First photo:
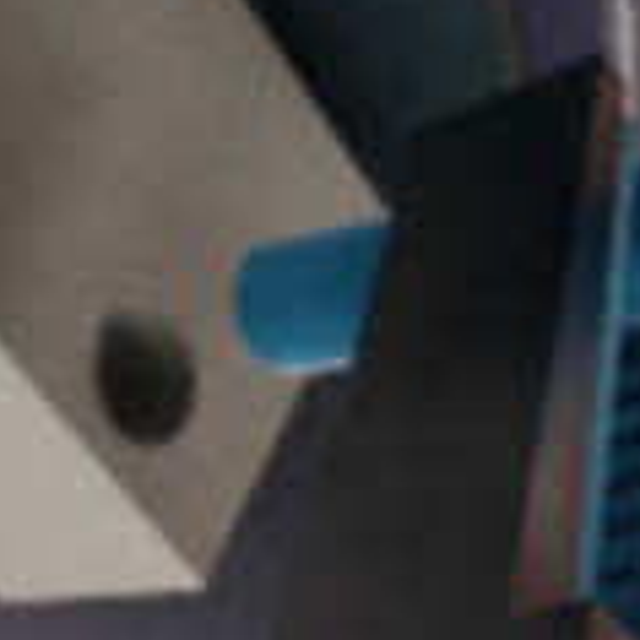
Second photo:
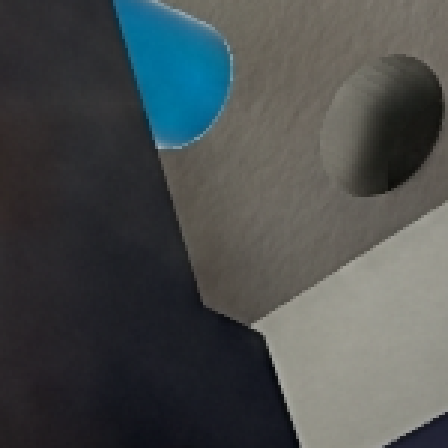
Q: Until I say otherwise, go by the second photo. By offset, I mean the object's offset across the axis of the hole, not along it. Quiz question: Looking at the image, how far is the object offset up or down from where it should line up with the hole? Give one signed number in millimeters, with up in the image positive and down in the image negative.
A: -5 mm

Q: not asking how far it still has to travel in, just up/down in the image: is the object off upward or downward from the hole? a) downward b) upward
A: a

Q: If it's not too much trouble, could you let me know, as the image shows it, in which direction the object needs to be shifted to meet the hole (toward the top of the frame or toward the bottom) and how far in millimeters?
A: Toward the top of the frame, 5 mm

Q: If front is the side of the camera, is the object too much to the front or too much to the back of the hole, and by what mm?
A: Too much to the back, 2 mm.

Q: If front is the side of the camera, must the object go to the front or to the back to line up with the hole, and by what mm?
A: To the front, 2 mm.

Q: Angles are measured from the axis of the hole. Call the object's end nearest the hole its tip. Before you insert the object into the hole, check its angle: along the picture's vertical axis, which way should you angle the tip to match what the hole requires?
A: Down
